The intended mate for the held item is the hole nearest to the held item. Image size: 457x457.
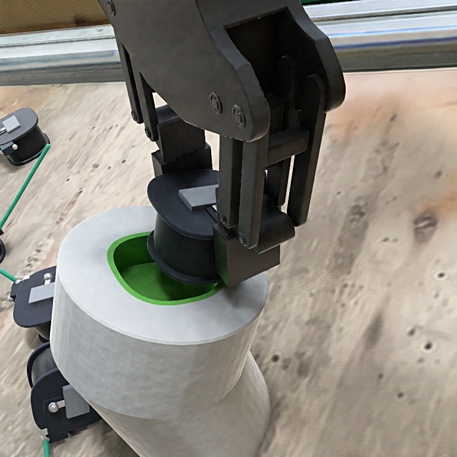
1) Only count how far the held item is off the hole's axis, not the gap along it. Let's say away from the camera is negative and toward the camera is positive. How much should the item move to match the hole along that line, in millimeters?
+6.1 mm

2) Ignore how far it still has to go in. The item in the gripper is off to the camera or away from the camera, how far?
Away from the camera, 6.1 mm.

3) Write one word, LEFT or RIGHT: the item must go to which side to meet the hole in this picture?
LEFT

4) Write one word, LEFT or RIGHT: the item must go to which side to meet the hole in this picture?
LEFT

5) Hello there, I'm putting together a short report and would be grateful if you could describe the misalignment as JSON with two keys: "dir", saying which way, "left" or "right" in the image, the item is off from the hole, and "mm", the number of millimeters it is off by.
{"dir": "right", "mm": 8.7}

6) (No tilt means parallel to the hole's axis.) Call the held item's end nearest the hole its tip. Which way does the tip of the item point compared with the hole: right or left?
Right
